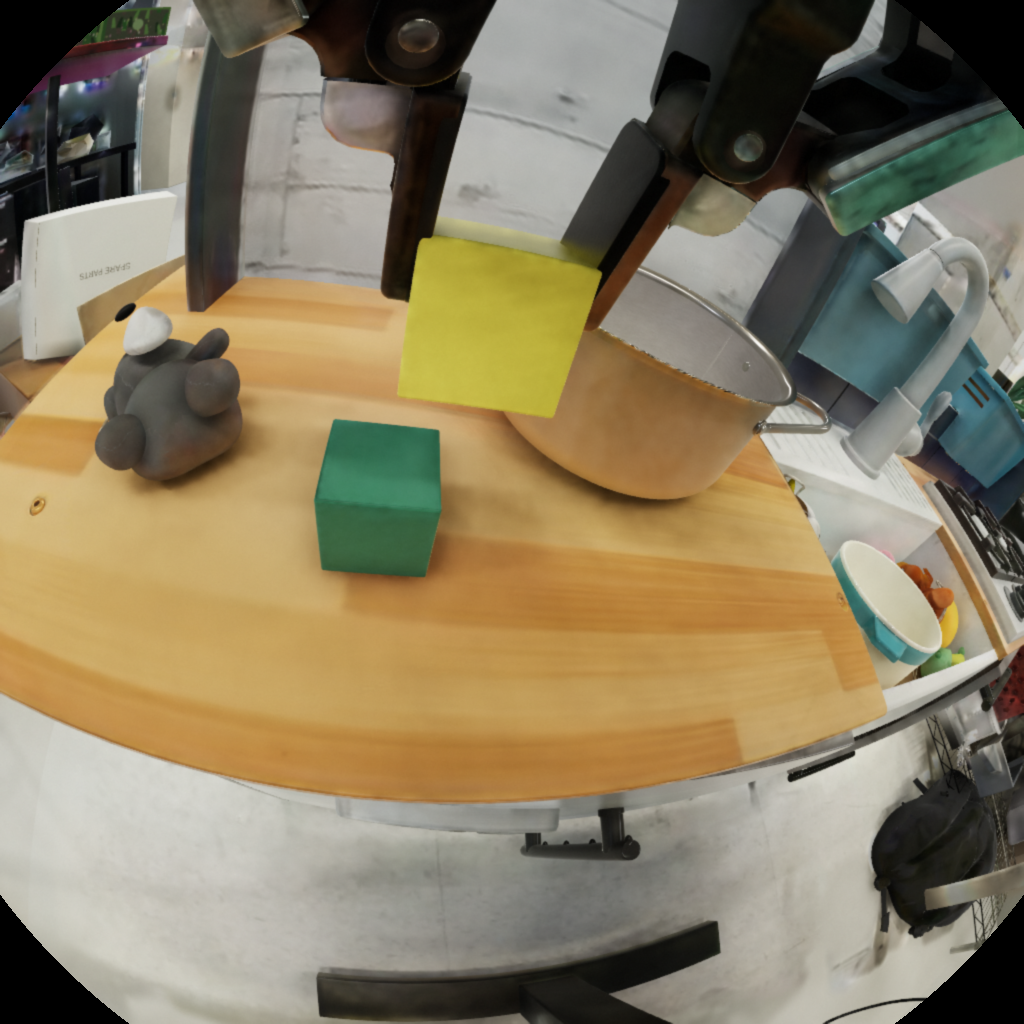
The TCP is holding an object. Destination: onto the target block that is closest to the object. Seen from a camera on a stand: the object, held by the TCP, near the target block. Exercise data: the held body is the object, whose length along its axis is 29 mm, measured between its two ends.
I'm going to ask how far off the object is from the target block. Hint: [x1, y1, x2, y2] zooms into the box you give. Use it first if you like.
[270, 120, 740, 590]
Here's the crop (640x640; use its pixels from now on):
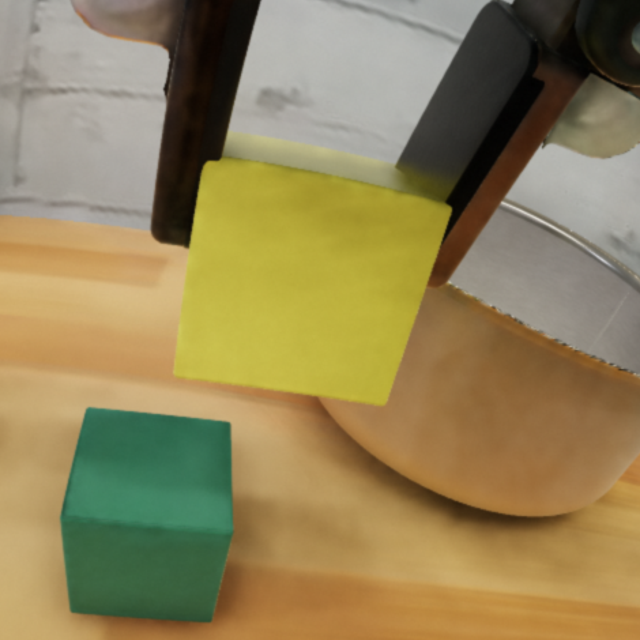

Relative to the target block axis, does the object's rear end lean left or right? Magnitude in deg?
2.3° left

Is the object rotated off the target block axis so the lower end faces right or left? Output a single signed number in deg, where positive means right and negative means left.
2.3

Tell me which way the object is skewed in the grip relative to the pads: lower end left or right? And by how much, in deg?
0.2° left

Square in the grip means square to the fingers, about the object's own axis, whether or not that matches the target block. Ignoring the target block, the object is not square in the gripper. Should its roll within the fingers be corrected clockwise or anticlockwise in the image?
Anticlockwise

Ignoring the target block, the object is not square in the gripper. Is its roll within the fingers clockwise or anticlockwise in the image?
Clockwise

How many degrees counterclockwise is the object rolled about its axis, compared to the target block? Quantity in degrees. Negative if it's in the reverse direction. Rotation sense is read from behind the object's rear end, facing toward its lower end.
-2.7

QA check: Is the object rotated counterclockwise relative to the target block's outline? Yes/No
No

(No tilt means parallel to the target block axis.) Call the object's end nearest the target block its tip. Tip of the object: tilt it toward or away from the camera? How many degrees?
Away, 5.4°

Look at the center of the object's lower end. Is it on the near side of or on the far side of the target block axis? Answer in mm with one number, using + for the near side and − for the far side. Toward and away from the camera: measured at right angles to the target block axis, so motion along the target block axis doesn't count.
-0.9

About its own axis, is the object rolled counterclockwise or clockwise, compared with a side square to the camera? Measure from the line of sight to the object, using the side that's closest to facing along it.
Counterclockwise
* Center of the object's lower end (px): (277, 345)
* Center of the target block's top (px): (152, 463)
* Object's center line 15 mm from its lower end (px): (298, 253)
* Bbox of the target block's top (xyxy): [57, 404, 235, 534]
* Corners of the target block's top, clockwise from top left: (85, 404), (232, 420), (235, 534), (57, 518)
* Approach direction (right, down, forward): [-0.28, 0.64, 0.72]
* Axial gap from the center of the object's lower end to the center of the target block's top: 28.2 mm
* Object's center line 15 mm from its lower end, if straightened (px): (303, 257)
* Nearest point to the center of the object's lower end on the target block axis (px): (169, 327)
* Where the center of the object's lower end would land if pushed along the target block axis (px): (243, 475)
